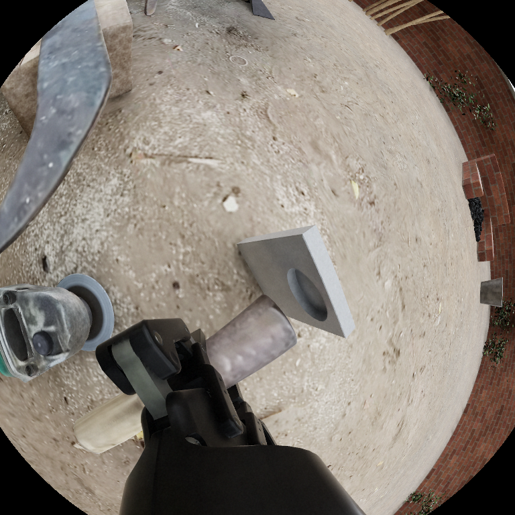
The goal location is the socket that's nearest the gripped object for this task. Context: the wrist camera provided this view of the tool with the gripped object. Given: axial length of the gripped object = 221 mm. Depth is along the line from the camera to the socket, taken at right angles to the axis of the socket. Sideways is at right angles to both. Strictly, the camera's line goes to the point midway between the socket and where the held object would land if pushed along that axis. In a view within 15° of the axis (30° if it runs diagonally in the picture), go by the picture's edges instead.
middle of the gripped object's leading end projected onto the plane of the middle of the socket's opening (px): [301, 300]
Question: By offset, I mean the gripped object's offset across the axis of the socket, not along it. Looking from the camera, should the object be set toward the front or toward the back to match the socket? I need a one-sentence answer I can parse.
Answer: It should be set toward the front.
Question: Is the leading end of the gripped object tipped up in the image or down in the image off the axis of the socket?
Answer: down
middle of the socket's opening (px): [306, 296]
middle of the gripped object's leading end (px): [279, 319]
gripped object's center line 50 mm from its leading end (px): [233, 354]
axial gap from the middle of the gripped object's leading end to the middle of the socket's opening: 28.2 mm
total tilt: 2°
